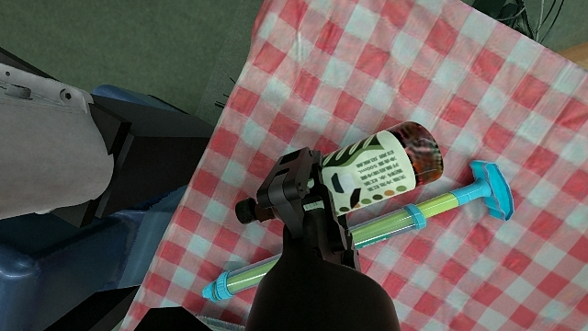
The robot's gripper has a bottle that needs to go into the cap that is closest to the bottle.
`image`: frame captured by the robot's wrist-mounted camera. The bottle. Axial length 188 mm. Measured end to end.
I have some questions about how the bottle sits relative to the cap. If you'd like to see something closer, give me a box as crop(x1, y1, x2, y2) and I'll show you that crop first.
crop(220, 160, 320, 260)
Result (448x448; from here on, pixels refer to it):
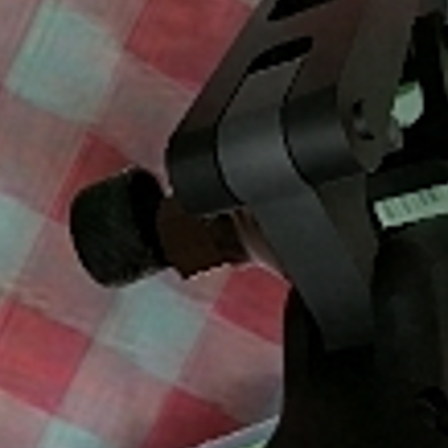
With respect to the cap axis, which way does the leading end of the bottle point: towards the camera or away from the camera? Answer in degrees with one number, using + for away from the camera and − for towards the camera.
4
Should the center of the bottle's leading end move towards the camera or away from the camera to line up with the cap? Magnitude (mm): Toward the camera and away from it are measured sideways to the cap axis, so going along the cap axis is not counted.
Can't tell exactly from this view: probably between 11.0 mm towards and 1.0 mm away. A closer look or another angle would help.
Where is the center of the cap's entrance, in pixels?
(153, 215)
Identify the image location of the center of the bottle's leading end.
(179, 238)
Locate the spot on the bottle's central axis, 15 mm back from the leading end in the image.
(228, 218)
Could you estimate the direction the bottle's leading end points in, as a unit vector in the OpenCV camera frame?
[-0.90, 0.39, 0.18]
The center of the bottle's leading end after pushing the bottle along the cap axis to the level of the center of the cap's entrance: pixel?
(168, 242)
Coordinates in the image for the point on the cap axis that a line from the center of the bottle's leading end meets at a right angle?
(164, 210)
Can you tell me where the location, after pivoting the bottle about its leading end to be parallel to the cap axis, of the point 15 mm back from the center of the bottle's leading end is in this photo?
(229, 216)
